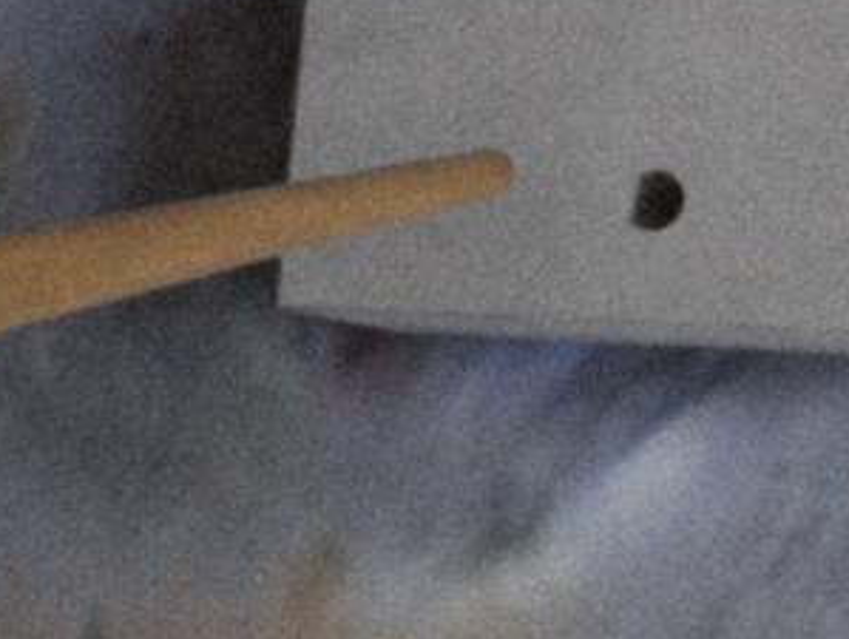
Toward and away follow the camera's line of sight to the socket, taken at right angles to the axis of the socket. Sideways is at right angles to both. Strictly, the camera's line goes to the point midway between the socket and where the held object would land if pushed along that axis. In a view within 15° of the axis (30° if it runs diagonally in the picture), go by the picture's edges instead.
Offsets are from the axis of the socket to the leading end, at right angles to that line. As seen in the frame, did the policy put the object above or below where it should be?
Below

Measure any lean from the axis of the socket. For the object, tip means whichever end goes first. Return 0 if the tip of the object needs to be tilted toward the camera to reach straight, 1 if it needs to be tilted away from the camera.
0

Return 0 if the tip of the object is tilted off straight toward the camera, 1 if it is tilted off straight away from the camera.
1

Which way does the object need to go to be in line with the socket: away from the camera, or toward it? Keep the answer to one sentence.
It needs to go toward the camera.

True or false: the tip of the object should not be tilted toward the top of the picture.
True
